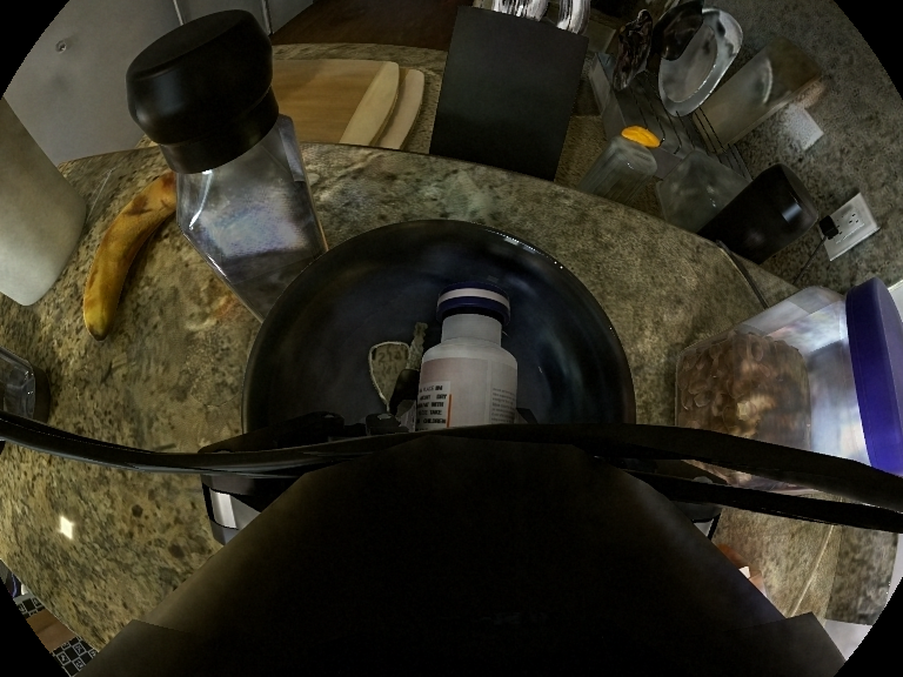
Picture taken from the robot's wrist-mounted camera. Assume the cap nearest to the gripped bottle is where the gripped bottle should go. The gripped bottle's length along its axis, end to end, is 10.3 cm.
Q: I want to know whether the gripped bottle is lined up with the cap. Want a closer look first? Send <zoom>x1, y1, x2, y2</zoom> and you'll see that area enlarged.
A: <zoom>370, 260, 550, 440</zoom>
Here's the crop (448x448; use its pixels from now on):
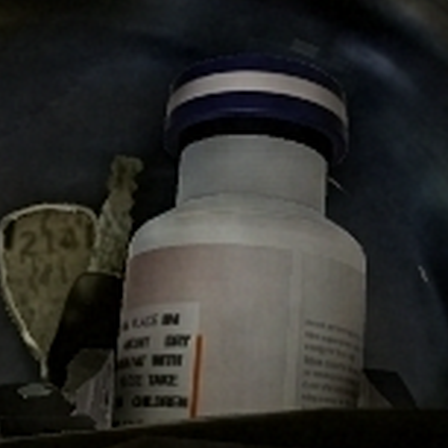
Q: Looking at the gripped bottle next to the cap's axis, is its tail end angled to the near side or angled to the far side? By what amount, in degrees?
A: Far side, 0.2°
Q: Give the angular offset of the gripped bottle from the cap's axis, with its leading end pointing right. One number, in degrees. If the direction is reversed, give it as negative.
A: 0.3
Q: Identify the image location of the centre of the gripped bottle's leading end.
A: (253, 163)
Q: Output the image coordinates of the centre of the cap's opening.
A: (255, 149)
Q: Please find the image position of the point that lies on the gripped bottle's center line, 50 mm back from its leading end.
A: (237, 394)
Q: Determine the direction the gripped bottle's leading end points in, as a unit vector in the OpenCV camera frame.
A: [0.08, -0.94, 0.32]
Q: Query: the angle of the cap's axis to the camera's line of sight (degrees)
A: 67.6°
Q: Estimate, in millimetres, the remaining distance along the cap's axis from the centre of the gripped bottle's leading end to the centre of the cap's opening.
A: 2.6 mm
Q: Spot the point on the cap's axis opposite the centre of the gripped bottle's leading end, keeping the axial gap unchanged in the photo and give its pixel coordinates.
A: (254, 160)
